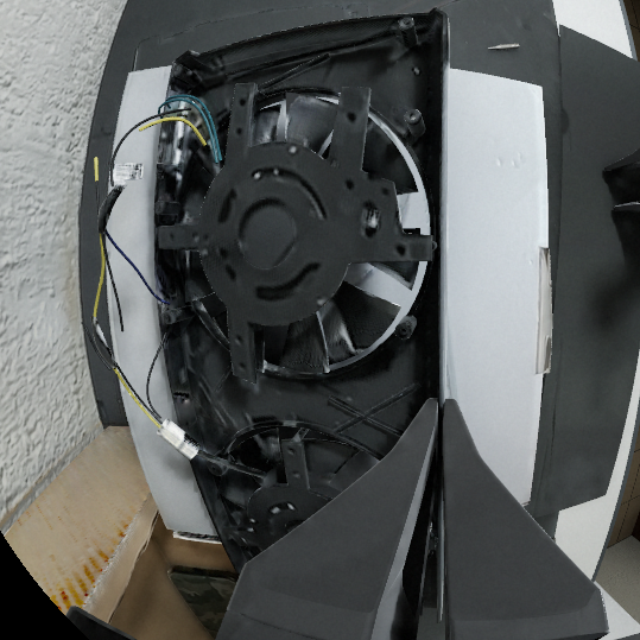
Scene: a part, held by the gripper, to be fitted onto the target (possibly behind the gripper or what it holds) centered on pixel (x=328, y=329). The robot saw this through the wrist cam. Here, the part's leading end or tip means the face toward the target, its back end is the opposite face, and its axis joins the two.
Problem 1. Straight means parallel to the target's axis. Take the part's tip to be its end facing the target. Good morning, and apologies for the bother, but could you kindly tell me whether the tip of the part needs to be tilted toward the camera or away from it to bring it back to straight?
Away
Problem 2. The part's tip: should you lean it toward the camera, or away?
away
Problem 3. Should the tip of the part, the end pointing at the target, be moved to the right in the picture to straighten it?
No
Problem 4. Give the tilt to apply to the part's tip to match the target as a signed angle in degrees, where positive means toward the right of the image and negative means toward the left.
-19°
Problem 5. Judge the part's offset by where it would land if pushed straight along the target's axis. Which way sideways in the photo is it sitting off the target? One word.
left
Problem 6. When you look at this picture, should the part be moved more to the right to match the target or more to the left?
right
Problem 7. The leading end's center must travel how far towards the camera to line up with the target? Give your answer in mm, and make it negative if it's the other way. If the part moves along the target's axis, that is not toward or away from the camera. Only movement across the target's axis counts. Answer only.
+19.2
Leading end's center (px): [295, 391]
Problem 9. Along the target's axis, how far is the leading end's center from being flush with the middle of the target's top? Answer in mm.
Can't tell exactly when looking along the axis: probably 13 to 28 mm. A look from the side would help.
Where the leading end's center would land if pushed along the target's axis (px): [300, 369]
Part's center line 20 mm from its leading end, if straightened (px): [289, 416]
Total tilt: 20°
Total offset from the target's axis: 20.8 mm
